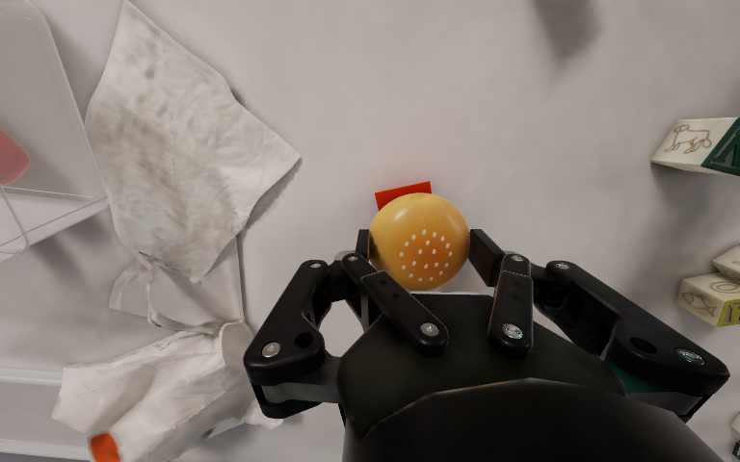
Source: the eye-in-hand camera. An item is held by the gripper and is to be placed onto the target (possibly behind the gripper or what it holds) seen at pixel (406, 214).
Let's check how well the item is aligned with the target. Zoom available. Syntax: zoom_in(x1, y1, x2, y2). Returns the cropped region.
zoom_in(350, 120, 550, 320)
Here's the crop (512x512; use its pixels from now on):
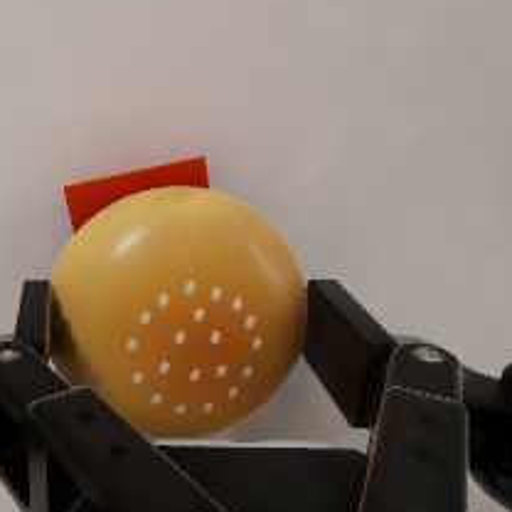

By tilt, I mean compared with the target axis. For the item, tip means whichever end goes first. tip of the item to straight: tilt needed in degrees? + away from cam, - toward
-7°

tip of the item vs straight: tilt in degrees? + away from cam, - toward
+7°

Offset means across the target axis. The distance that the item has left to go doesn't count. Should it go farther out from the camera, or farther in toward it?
Farther in toward the camera, 22 mm.

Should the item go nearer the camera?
Yes

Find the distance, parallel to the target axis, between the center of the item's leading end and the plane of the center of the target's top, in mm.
8 mm

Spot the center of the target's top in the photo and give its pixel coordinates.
(145, 241)

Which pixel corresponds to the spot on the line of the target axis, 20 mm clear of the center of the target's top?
(153, 266)

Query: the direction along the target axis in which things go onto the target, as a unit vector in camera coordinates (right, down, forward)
[0.05, -0.39, 0.92]

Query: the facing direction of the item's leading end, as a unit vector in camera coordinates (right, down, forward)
[0.02, -0.26, 0.97]

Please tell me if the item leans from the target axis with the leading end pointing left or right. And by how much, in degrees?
Left, 4 degrees

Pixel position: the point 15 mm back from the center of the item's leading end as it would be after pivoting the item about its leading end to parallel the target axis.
(181, 343)

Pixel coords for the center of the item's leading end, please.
(172, 317)

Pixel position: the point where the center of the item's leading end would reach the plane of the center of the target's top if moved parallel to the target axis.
(169, 305)

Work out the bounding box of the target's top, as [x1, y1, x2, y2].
[61, 154, 224, 317]

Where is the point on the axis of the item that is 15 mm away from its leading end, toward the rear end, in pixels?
(183, 335)

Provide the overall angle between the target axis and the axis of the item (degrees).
8 degrees
